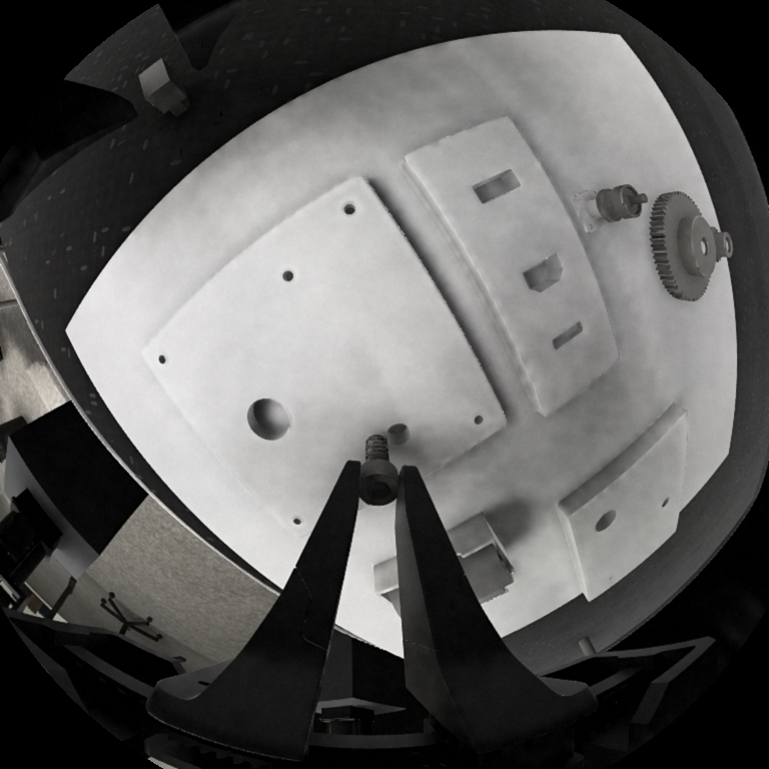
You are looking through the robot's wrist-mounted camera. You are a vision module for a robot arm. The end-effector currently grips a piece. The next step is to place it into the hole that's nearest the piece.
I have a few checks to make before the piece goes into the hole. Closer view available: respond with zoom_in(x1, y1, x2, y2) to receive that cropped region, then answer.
zoom_in(350, 390, 470, 510)
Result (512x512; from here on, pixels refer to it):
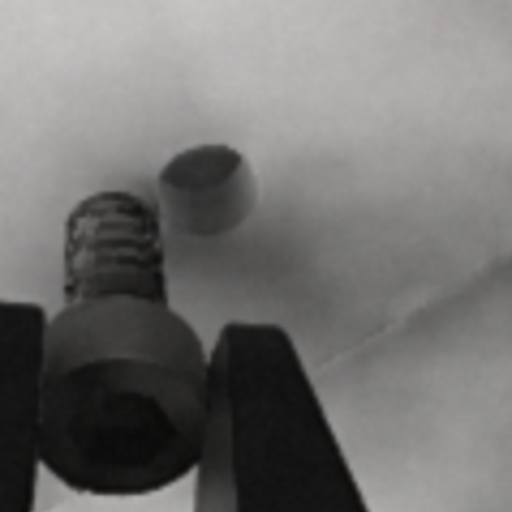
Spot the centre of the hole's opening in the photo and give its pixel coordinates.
(207, 191)
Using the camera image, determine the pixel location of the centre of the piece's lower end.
(111, 228)
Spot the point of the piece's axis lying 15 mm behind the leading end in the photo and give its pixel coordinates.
(116, 324)
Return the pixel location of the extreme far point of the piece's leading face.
(119, 267)
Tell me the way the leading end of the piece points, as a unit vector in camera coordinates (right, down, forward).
[-0.05, -0.33, 0.94]
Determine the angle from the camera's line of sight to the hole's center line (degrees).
28
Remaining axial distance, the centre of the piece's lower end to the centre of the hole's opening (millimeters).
2.3 mm
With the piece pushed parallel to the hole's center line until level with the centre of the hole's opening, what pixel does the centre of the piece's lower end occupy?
(110, 216)
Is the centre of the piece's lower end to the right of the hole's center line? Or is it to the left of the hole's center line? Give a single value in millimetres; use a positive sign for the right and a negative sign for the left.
-8.8
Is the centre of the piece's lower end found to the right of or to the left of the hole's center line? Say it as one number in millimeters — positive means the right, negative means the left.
-8.8
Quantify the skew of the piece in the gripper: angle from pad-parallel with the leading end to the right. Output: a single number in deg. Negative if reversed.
0
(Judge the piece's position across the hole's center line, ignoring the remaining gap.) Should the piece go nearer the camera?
Yes
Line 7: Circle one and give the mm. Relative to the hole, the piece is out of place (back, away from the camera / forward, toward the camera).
Back, away from the camera, 0.8 mm
